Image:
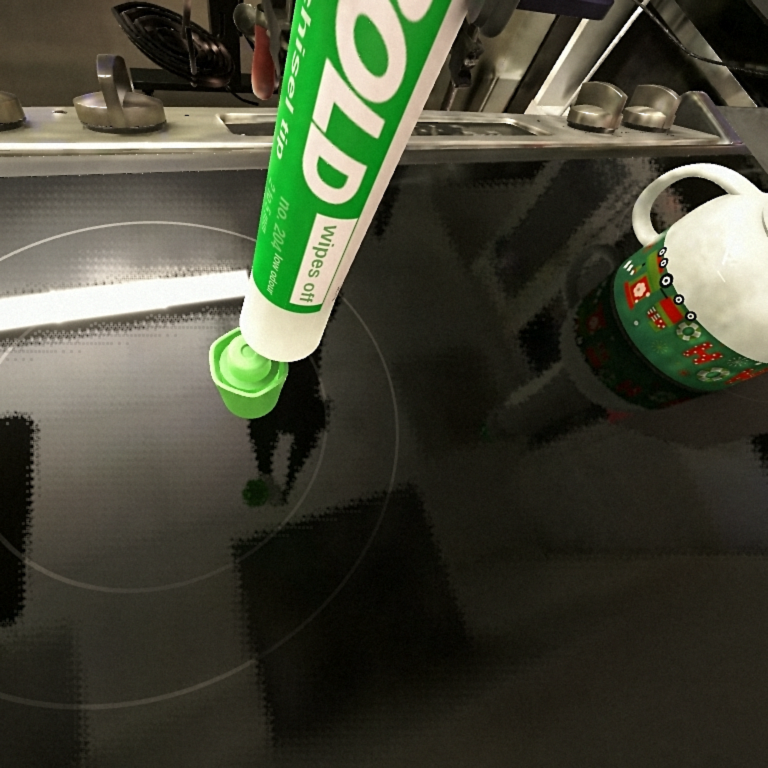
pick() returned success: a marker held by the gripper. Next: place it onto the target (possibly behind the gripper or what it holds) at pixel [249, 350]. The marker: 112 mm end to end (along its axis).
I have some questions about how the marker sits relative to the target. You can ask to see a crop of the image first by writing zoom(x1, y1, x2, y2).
zoom(170, 200, 390, 420)
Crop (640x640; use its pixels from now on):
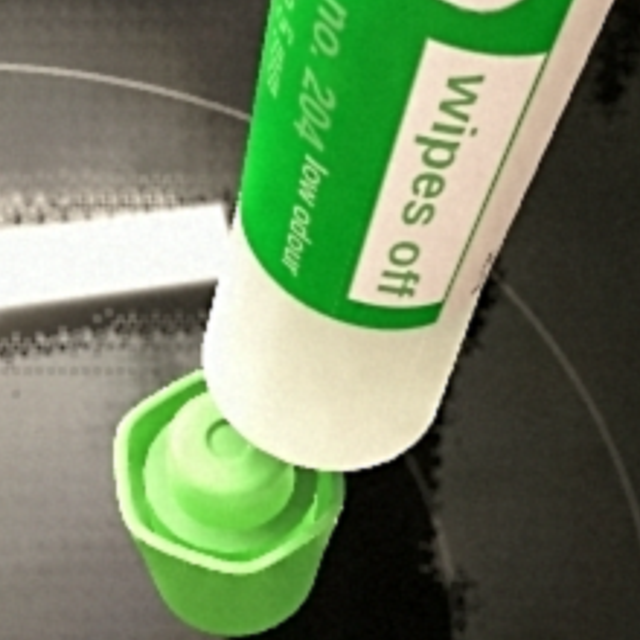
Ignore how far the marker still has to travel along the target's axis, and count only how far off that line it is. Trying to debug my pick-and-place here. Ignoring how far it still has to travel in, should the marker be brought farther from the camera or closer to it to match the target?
Closer
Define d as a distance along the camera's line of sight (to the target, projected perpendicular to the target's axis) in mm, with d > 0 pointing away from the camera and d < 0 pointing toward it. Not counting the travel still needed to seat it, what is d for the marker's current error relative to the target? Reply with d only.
5
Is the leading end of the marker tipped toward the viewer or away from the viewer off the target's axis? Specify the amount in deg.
Toward, 3°
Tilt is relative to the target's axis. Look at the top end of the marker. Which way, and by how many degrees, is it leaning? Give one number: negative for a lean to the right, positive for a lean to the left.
-6°
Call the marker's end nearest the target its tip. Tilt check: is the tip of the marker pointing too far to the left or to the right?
left
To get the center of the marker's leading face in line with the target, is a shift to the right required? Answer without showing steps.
No
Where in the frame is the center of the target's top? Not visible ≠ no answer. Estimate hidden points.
(230, 438)
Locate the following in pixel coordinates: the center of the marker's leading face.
(325, 368)
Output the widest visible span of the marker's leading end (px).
243 px
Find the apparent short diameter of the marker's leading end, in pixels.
195 px
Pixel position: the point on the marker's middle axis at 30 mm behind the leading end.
(406, 107)
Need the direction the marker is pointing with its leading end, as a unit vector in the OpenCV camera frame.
[-0.36, 0.42, 0.83]
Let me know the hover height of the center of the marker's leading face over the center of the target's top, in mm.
3 mm
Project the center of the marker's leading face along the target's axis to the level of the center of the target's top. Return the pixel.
(323, 385)
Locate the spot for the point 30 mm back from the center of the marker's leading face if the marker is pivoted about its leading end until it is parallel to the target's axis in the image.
(349, 120)
